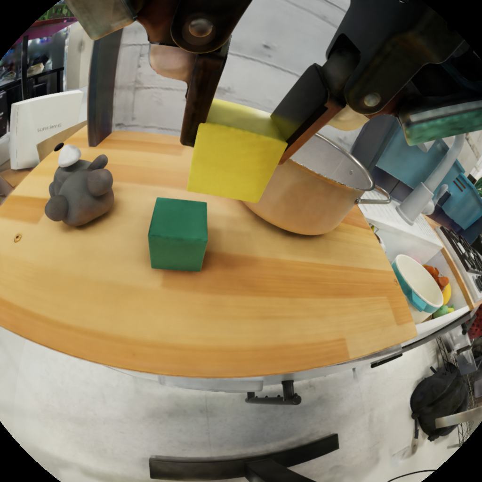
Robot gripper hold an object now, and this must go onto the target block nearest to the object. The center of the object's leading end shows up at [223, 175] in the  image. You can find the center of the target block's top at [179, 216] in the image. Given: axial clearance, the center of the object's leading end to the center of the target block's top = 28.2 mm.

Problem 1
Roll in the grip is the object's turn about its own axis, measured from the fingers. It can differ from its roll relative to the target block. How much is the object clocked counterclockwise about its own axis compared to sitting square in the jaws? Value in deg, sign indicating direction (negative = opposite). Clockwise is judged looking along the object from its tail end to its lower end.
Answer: -2

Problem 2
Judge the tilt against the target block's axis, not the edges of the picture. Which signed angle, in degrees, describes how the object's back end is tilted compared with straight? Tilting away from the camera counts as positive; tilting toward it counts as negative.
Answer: -5°

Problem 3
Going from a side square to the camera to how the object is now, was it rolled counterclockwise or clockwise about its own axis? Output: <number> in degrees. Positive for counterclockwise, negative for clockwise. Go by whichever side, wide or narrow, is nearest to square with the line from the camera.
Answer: 10

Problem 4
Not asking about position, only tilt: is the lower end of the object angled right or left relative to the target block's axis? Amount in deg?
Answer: Left, 1 deg
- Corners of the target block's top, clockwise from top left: [156, 196], [207, 201], [208, 241], [147, 235]
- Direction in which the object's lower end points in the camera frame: [-0.30, 0.56, 0.77]
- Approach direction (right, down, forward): [-0.28, 0.64, 0.72]
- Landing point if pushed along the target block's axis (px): [211, 220]
